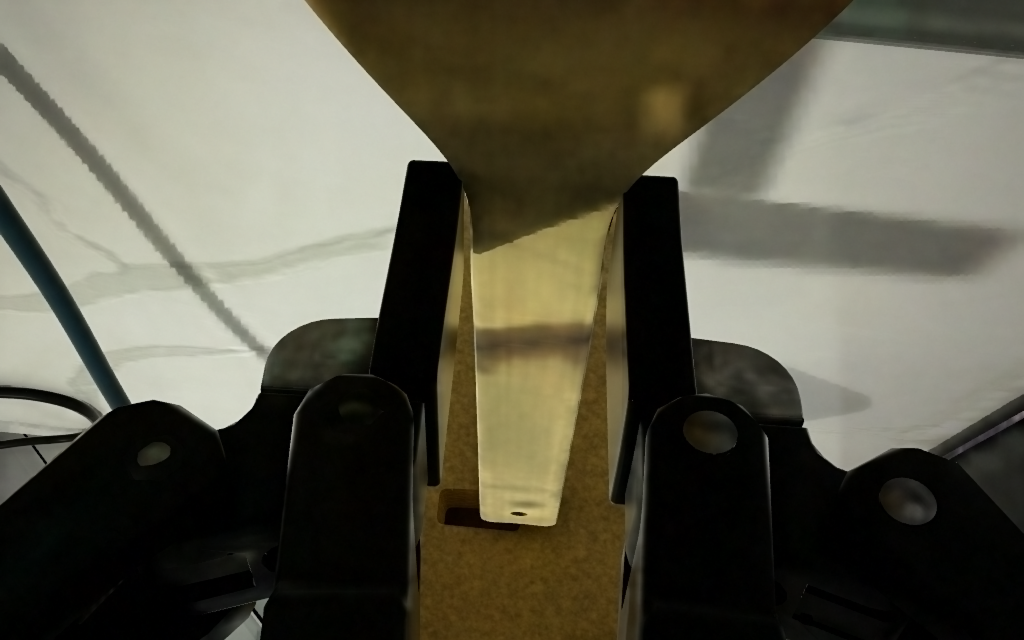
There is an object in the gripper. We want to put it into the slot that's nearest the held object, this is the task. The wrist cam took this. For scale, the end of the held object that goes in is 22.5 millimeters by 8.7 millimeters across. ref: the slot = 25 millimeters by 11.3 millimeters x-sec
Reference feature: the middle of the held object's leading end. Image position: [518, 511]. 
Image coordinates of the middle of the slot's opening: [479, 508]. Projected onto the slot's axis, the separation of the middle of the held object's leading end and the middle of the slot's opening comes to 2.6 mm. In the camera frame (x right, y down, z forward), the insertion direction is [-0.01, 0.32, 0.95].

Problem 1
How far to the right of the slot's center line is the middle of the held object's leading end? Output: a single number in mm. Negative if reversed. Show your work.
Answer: Leading end at [518, 511], slot at [479, 508]
Gap along the axis ≈ 2.6 mm
Pushed straight in, it lands at [518, 512]
Its miss has a component of 39.0 px right
Scale that way ≈ 3.35 px/mm
Offset = 39.0 / 3.35 = 11.6 mm
Answer: 11.6
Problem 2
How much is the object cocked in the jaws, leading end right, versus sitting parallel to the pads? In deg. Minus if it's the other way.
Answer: 0
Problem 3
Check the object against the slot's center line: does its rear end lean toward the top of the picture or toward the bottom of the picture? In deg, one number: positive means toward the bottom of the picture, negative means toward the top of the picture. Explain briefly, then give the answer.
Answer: Leading end at [518, 511]
50 mm back along its center line: [522, 465]
If it were straight, that would be at [521, 480]
The difference has a component of 15.1 px toward the top of the picture
At about 3.92 px/mm, that's 15.1 / 3.92 = 3.9 mm
Its rear end leans asin(3.9 / 50) = 4° that way, so its leading end points toward the bottom of the picture
Answer: -4
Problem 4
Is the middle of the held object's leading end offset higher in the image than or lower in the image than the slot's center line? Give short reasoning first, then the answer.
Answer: Leading end at [518, 511], slot at [479, 508]
Gap along the axis ≈ 2.6 mm
Pushed straight in, it lands at [518, 512]
Its miss has a component of 3.7 px toward the bottom of the picture
Scale that way ≈ 3.36 px/mm
Offset = 3.7 / 3.36 = 1.1 mm
Answer: Lower
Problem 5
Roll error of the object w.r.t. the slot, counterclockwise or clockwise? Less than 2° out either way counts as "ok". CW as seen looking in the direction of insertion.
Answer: ok
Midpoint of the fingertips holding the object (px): [539, 222]
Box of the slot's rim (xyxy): [437, 488, 522, 531]
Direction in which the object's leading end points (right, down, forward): [-0.01, 0.40, 0.92]
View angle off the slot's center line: 9°
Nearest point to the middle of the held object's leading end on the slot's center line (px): [479, 507]
